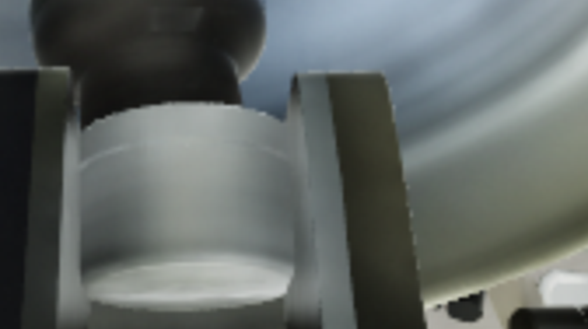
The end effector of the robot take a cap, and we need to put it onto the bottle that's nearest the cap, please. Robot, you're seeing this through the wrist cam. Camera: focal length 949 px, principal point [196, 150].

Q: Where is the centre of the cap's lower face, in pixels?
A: [185, 147]

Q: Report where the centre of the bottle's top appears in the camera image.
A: [163, 126]

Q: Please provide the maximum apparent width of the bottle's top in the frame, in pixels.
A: 164

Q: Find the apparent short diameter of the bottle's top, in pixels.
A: 78

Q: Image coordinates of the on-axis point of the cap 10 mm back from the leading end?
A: [188, 250]

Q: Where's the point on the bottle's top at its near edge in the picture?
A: [156, 84]

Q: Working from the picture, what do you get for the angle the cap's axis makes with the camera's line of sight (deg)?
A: 68.5

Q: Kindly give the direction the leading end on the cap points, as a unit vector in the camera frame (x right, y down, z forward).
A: [-0.03, -0.93, 0.36]

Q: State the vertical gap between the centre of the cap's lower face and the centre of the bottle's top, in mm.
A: 3.5

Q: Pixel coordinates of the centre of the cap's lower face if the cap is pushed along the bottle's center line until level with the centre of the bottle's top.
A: [180, 115]

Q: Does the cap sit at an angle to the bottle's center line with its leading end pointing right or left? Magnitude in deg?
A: 6.7° right

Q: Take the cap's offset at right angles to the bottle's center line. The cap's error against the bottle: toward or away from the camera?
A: Toward

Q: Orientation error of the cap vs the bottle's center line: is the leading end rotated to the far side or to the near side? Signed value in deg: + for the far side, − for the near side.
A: -5.0

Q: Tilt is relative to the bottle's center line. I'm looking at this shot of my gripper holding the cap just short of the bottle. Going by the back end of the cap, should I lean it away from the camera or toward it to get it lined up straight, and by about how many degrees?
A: Toward the camera, 5.0°
